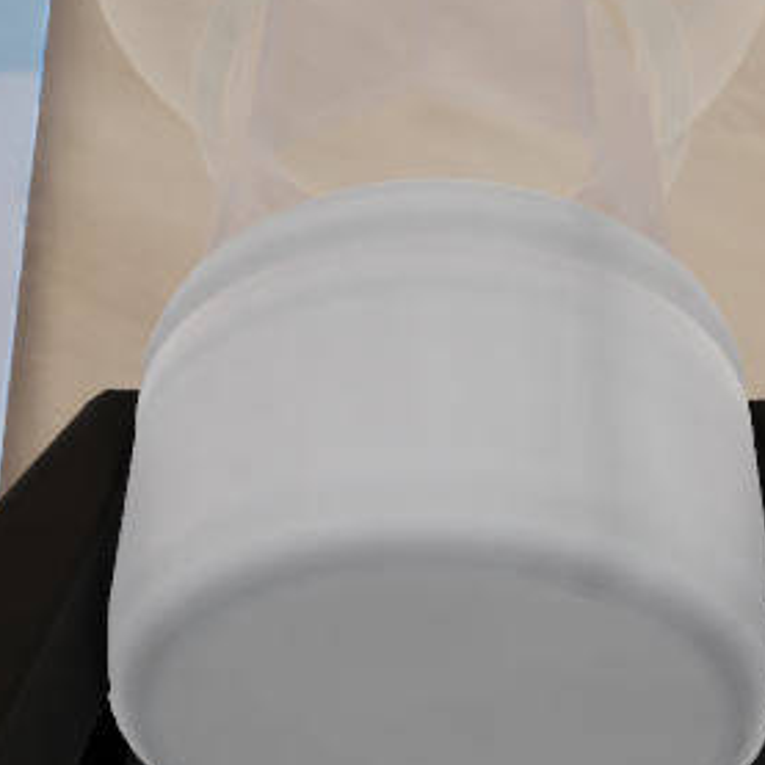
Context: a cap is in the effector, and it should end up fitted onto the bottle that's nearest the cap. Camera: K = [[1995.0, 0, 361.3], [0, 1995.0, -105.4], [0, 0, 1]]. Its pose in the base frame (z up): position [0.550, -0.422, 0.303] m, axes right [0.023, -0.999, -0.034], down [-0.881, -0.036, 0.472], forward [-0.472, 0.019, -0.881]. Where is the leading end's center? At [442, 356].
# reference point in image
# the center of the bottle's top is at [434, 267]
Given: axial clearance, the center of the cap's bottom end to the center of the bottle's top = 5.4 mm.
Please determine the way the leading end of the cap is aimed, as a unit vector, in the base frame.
[0.19, 0.00, -0.98]

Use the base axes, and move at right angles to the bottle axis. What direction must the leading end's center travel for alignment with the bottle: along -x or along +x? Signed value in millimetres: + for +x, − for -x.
+2

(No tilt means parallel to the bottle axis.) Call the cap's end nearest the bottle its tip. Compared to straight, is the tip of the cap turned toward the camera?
Yes

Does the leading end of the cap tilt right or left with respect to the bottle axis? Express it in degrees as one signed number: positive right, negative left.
+1

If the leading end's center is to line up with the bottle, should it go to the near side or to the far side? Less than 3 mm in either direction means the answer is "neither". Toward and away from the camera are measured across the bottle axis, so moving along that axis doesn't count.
neither

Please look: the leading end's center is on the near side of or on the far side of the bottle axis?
Far side

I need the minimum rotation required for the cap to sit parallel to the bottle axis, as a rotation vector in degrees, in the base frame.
[0, 11, 0]

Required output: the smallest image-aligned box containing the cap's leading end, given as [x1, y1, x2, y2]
[162, 160, 728, 520]

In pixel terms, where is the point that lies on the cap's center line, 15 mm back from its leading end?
[439, 601]

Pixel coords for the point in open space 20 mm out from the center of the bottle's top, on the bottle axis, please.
[433, 529]

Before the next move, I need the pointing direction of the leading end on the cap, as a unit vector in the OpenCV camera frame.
[0.04, -0.63, 0.78]

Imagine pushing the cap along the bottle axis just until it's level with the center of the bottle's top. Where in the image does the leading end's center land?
[442, 292]

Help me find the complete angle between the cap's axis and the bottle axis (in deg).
11
